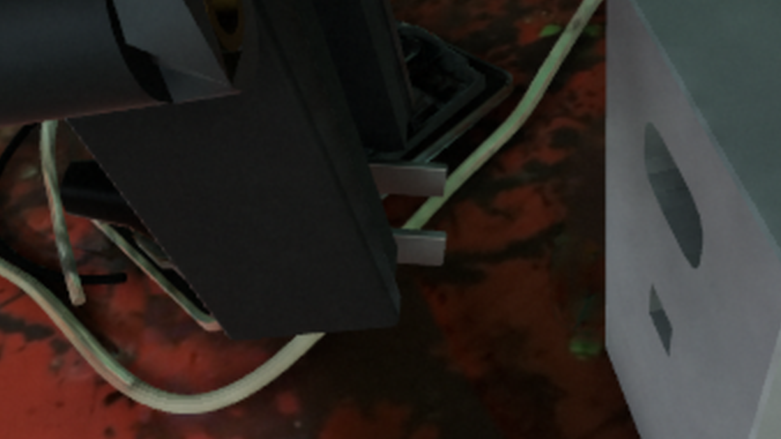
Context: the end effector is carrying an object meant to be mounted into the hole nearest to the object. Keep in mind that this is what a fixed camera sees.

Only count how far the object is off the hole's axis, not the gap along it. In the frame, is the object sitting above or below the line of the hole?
Above
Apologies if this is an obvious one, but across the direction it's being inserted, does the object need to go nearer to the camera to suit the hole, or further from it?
further
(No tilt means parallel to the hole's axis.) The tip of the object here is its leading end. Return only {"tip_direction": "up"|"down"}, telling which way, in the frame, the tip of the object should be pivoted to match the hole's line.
{"tip_direction": "up"}
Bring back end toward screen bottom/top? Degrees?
Toward screen bottom, 18°
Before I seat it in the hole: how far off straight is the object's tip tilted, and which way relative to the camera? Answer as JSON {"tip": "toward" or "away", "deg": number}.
{"tip": "away", "deg": 3}
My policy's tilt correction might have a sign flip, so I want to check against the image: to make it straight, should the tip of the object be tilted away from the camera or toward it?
The tip should be tilted toward the camera.
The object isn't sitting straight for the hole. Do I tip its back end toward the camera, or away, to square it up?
Away
